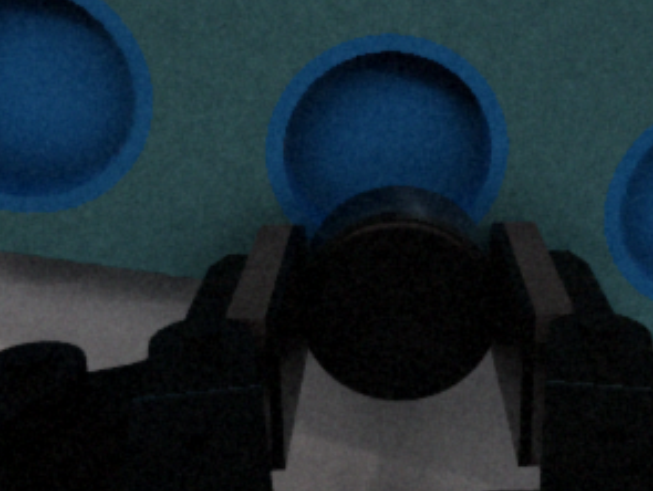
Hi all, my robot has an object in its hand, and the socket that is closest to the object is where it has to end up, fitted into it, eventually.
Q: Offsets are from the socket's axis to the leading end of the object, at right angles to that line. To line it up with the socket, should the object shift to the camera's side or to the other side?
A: the camera's side
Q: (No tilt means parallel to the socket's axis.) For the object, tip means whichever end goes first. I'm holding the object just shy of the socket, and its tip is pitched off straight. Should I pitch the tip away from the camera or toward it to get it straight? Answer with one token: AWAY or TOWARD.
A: TOWARD
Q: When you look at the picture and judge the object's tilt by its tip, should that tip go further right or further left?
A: The tip should go further left.
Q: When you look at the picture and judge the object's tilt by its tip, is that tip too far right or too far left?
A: The tip is too far right.
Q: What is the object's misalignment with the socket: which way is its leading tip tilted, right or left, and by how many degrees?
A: Right, 2 degrees
